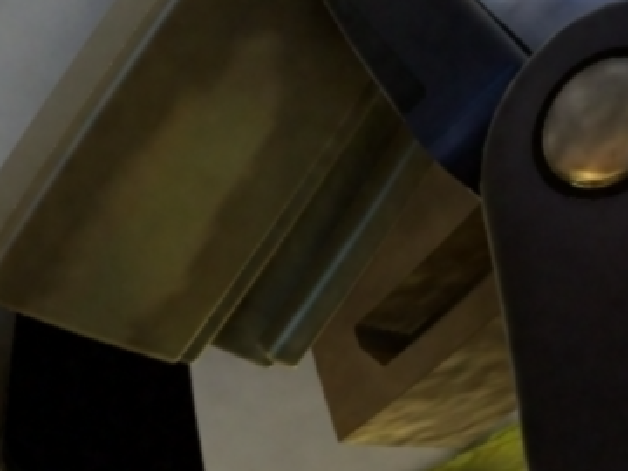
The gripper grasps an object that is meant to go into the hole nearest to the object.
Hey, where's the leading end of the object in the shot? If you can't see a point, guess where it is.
[365, 237]
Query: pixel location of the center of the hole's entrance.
[459, 262]
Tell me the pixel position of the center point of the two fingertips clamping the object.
[221, 97]
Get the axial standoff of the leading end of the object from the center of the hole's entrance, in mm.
17.7 mm
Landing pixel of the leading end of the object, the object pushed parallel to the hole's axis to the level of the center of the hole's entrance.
[456, 265]
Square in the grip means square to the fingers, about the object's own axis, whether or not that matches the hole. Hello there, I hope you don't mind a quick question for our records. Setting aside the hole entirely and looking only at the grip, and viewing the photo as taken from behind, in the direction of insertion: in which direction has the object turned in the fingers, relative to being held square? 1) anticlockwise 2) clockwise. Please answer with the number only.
1
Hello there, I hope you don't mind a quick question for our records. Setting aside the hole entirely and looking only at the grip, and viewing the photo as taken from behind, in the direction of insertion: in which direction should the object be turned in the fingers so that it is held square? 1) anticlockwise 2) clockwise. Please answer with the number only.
2
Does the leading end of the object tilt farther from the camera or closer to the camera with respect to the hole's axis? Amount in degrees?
farther, 1°
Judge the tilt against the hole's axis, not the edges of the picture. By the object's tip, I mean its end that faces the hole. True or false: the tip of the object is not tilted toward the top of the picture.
True
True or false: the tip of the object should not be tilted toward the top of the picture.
False
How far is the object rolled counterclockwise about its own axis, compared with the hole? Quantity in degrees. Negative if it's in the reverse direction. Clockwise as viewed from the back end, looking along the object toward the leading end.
26
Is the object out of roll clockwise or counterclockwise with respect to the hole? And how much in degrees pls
counterclockwise, 26°
